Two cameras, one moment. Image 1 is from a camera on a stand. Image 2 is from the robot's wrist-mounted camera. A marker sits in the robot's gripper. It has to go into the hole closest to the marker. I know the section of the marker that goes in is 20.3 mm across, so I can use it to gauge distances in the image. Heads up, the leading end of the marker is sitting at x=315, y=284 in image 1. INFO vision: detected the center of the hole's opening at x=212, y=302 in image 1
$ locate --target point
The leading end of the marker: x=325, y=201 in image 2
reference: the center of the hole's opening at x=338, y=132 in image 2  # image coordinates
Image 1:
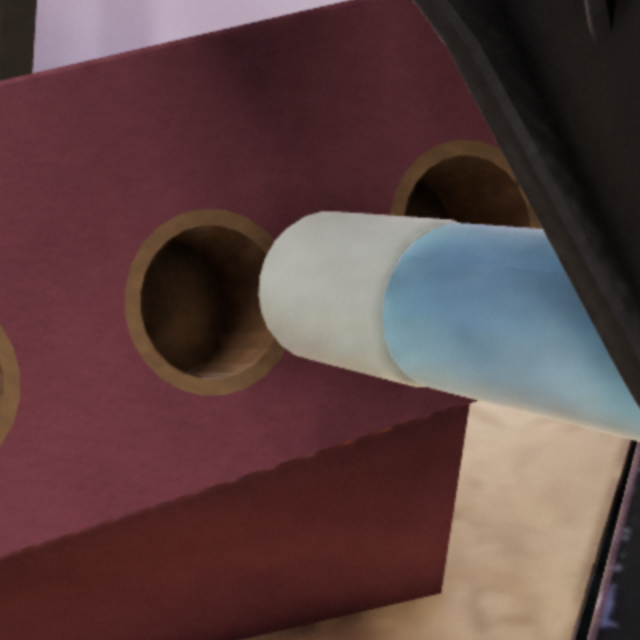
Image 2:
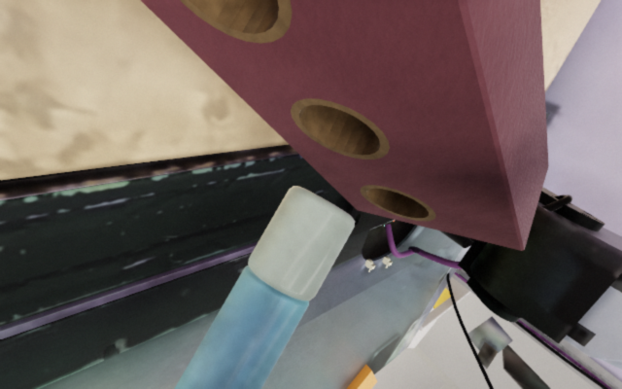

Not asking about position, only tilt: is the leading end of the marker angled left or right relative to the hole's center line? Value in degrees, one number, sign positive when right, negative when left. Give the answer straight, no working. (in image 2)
5
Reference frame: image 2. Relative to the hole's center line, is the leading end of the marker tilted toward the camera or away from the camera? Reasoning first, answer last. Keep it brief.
If it were straight, the marker would be seen about 76° from end-on
It's seen about 87° from end-on
Its back end leans 87 - 76 = 11° away from the camera, so its leading end points toward the camera
=> Toward
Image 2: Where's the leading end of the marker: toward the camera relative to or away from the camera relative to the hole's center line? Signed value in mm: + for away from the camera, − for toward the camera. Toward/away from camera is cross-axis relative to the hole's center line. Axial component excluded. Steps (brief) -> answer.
Image 2: leading end at x=325, y=201, hole at x=338, y=132
Image 1: leading end at x=315, y=284, hole at x=212, y=302
Let g be the gap along the axis, d the offset away from image 2's camera, and s the offset to the right in image 2
s ≈ 4.4 mm
In image 2 it looks 18.4 mm out along the axis: 0.91 g + 0.41 d - 0.01 s = 18.4
In image 1 it looks 14.1 mm out along the axis: 0.43 g + 0.79 d + 0.45 s = 14.1
Solving: g = 17.7 mm, d = 5.7 mm
=> 5.7
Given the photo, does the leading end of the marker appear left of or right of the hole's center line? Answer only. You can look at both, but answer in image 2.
Right
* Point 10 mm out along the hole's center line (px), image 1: x=242, y=299
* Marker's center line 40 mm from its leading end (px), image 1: x=546, y=322
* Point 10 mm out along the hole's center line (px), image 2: x=323, y=164
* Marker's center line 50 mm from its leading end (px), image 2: x=231, y=365
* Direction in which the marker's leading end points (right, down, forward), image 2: [0.50, -0.86, 0.06]
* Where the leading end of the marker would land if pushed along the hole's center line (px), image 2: x=349, y=146
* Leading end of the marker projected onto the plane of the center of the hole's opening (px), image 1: x=255, y=291
